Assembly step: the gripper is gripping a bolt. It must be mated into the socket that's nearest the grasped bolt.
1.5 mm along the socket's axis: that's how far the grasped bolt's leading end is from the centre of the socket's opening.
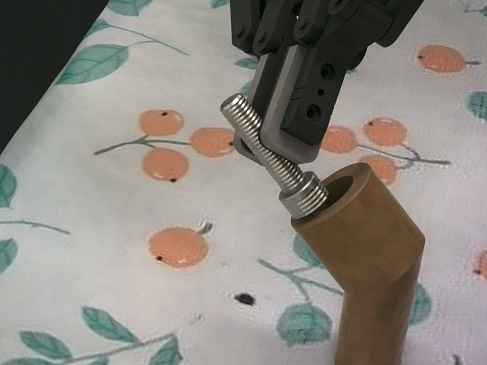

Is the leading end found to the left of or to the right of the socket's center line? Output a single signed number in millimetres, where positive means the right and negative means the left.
-7.5
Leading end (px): (312, 205)
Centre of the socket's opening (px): (329, 194)
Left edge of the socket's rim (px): (307, 212)
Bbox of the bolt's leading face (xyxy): [293, 190, 330, 220]
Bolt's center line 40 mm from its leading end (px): (245, 121)
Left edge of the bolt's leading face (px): (294, 219)
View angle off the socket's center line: 71°
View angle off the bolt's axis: 70°
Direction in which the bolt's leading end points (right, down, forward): [0.59, 0.74, 0.30]
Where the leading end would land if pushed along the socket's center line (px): (314, 208)
